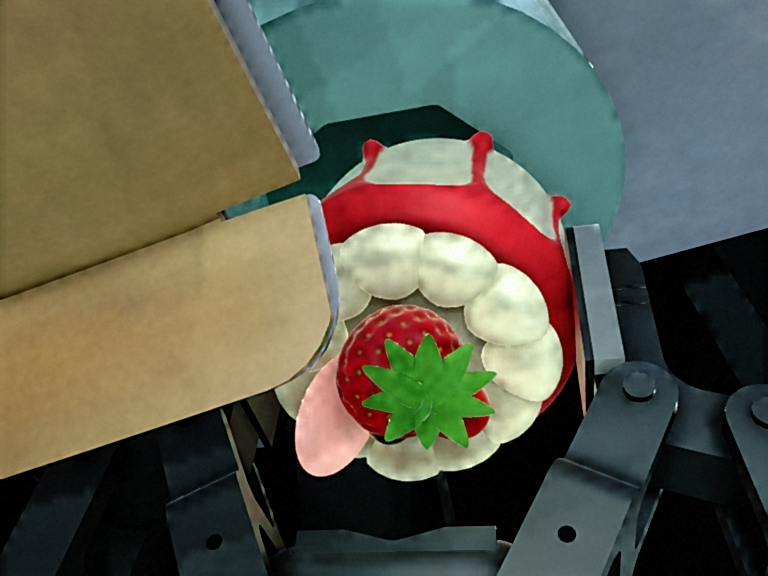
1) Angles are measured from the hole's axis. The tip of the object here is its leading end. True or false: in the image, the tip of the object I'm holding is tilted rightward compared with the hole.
True
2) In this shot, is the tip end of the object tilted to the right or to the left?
It's tilted to the right.
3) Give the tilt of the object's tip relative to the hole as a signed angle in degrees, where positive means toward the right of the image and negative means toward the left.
+12°
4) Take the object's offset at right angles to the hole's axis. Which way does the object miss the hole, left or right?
right
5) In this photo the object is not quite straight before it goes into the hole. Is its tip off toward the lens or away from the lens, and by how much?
Away from the lens, 18°
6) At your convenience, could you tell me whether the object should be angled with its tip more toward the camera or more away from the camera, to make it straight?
Toward
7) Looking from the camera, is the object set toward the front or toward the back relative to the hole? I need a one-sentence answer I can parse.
It is set toward the front.
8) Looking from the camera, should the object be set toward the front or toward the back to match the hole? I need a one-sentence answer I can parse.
It should be set toward the back.
